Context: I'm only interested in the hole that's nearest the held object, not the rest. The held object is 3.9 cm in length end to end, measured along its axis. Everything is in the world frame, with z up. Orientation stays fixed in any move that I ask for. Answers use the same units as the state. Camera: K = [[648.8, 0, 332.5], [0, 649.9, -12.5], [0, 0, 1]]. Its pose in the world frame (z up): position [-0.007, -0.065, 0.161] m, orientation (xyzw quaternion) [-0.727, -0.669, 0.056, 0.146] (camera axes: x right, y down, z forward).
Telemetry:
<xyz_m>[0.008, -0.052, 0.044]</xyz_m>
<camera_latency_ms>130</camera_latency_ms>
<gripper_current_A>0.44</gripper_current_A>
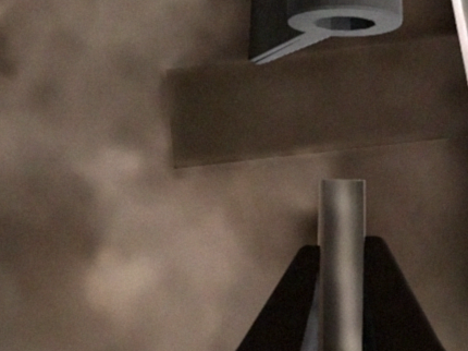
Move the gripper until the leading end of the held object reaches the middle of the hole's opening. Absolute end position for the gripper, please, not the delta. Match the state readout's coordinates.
[-0.019, -0.049, 0.046]
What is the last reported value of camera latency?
130 ms
